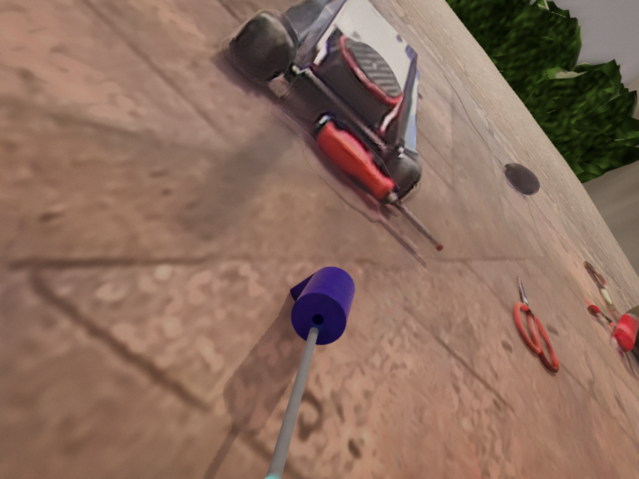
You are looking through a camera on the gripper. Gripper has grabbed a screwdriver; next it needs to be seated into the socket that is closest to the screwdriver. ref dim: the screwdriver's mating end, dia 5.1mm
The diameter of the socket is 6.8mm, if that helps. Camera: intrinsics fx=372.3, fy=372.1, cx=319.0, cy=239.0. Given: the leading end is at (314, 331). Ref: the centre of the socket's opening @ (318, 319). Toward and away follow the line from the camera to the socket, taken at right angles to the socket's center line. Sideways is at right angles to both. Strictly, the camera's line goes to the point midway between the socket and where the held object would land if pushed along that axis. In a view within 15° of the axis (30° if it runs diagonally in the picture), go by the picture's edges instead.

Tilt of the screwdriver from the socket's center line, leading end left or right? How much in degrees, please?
left, 5 deg
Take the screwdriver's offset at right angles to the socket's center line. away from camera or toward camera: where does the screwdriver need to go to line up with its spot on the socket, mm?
toward camera, 6.3 mm
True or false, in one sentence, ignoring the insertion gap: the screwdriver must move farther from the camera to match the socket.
False, it must not move farther from the camera.
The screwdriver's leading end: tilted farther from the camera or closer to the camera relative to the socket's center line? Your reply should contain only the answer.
closer
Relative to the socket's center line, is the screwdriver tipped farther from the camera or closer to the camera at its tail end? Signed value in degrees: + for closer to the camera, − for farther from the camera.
-4
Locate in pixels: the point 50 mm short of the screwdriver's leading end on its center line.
(297, 390)
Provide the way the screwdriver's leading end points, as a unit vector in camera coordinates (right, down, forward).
[0.14, -0.31, 0.94]
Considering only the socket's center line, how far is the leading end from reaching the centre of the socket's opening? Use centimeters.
0.28 cm
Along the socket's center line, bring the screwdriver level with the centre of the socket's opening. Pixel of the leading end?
(315, 328)
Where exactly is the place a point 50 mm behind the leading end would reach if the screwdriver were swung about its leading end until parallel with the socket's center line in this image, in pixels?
(291, 381)
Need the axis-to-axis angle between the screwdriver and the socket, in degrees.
6 deg
